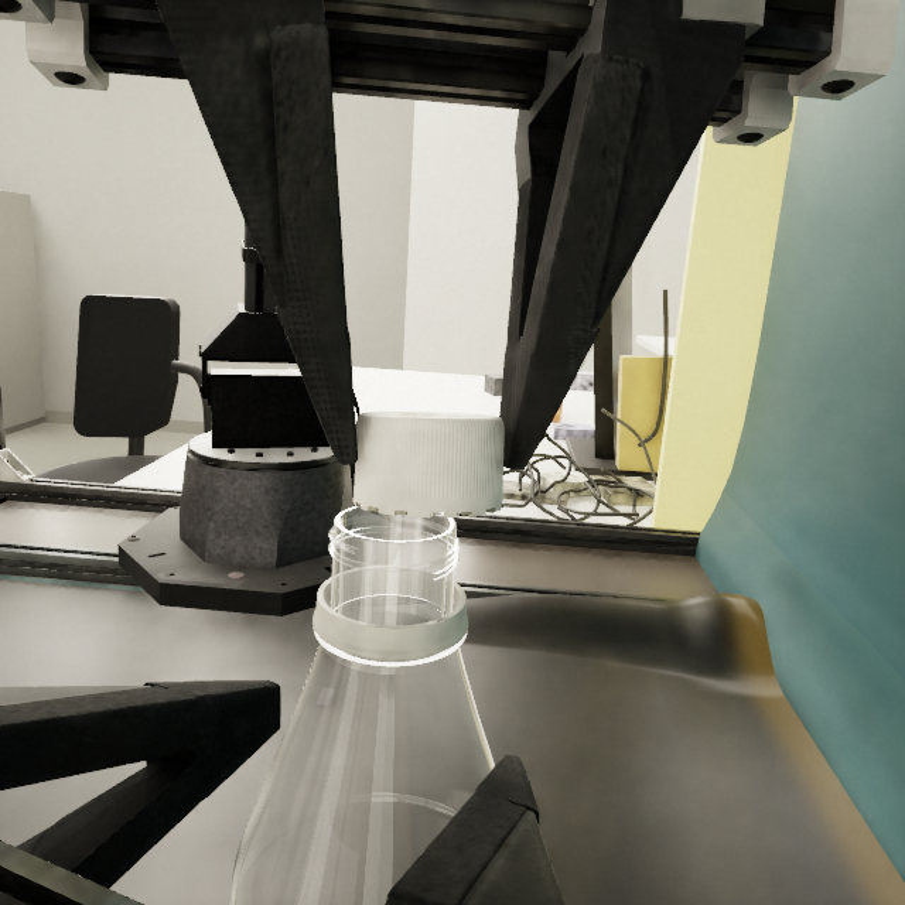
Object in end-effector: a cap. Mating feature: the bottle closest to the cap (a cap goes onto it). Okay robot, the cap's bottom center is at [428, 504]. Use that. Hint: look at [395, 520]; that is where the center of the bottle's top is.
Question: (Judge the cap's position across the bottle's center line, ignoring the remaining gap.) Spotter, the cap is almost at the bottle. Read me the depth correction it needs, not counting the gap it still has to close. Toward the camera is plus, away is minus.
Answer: +3.5 mm

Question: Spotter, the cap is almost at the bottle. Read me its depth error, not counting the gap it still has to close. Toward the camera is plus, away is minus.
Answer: -3.5 mm

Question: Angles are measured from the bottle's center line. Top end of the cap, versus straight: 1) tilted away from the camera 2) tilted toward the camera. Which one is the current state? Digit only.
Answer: 1

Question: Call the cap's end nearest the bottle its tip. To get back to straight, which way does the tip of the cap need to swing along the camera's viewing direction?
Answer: Away from the camera

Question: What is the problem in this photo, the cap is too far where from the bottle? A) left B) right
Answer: B

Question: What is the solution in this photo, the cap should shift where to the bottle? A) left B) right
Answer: A

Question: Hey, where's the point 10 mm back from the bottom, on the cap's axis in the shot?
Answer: [429, 455]

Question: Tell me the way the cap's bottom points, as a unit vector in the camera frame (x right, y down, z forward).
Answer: [-0.03, 1.00, 0.09]

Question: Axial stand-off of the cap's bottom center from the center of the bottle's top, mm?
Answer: 2.6 mm

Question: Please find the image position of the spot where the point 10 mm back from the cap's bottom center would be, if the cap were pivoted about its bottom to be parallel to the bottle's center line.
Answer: [430, 457]

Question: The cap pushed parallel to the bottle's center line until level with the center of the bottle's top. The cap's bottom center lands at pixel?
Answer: [427, 516]
